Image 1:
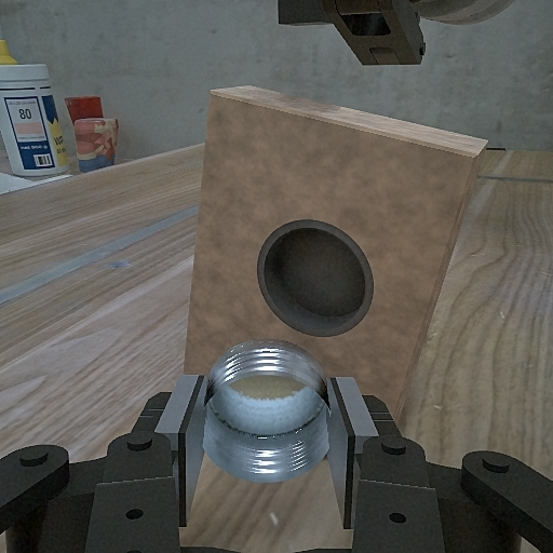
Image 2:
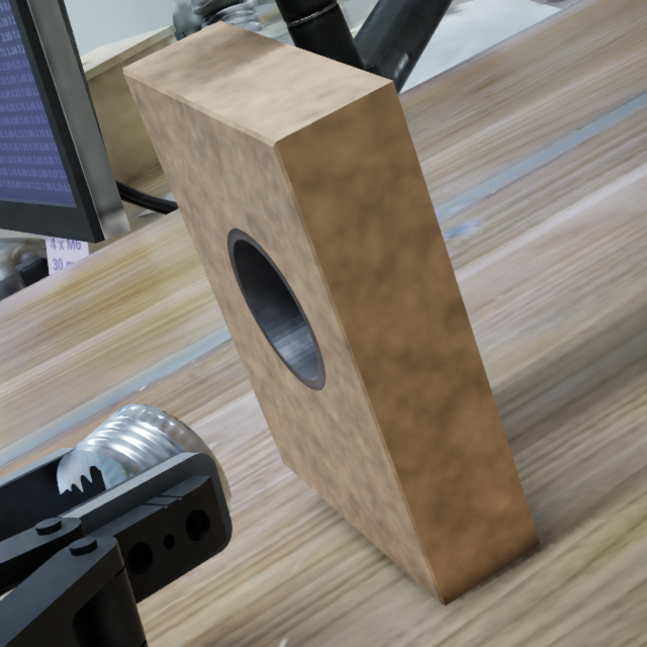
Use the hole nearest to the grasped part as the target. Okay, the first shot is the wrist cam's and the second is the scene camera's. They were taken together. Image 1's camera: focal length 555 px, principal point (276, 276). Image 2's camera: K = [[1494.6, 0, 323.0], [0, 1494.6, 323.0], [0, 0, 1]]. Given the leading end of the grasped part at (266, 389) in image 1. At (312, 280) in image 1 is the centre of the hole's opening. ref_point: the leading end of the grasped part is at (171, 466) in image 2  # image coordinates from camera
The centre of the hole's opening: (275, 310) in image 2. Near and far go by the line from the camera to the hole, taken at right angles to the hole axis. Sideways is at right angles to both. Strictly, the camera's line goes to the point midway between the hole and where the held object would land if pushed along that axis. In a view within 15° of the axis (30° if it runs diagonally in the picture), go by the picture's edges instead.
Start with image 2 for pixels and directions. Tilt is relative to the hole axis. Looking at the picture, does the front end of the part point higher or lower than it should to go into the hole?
higher
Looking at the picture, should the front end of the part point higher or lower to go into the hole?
lower
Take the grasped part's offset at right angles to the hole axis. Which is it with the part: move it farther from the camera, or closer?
Move it closer to the camera, 5.8 mm.
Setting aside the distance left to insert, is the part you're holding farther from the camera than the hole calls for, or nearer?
Farther
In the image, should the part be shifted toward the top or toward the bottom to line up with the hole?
Toward the top
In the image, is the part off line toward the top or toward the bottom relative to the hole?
Toward the bottom
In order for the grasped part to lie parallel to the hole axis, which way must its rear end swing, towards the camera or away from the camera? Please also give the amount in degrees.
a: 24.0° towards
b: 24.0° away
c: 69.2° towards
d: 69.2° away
b
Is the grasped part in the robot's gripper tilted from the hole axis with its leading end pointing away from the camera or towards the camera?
away
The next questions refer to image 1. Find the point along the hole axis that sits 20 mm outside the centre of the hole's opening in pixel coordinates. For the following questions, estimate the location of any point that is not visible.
(288, 303)
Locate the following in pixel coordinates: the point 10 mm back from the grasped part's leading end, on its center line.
(266, 410)
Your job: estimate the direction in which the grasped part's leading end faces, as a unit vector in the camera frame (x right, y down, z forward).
[-0.01, -0.41, 0.91]
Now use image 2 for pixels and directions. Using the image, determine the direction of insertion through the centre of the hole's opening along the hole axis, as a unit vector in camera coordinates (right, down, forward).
[0.84, -0.47, 0.28]
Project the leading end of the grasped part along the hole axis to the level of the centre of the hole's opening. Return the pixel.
(310, 386)
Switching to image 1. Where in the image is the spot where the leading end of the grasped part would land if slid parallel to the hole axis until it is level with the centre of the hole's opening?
(314, 334)
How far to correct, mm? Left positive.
13.0 mm
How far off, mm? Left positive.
-13.0 mm
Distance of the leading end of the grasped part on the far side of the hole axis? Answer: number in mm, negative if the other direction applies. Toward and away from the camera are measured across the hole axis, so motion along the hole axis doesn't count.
+15.3
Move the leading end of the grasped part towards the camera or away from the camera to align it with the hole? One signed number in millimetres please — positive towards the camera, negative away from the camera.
+15.3
